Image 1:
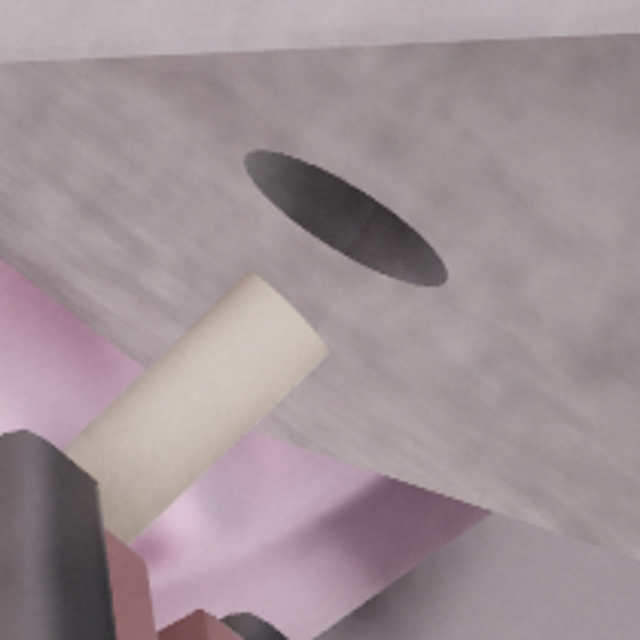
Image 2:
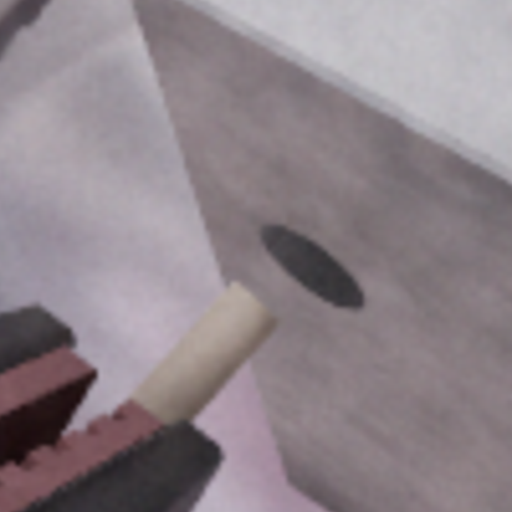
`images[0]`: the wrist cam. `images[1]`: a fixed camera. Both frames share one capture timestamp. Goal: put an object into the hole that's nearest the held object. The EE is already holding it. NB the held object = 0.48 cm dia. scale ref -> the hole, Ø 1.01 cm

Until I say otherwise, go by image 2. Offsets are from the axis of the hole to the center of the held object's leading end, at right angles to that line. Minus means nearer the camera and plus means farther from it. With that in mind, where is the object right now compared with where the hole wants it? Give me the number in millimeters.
-2 mm
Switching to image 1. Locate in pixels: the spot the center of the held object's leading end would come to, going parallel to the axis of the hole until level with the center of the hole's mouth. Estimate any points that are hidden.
(355,209)
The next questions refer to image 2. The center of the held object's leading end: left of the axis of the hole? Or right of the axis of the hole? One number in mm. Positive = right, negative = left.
-2
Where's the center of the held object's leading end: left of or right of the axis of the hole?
left
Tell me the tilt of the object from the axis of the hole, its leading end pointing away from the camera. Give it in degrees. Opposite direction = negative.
-13
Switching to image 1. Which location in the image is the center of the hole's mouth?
(343,219)
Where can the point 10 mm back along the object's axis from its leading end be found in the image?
(114,479)
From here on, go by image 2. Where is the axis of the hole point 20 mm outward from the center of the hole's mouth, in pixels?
(147,480)
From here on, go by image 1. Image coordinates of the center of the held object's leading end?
(287,312)
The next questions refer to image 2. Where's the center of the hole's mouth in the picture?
(311,266)
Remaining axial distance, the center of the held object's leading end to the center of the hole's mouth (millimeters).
5 mm
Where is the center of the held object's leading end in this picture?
(257,301)
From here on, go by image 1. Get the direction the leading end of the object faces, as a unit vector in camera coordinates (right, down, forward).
[0.72, -0.69, -0.02]
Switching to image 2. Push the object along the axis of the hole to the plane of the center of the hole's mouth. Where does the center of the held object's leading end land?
(298,248)
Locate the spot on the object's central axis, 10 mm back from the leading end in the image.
(164,405)
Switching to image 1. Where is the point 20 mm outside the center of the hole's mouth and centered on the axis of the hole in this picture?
(89,608)
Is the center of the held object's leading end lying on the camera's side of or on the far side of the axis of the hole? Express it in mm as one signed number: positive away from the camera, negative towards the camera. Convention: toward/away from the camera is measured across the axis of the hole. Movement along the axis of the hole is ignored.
-2
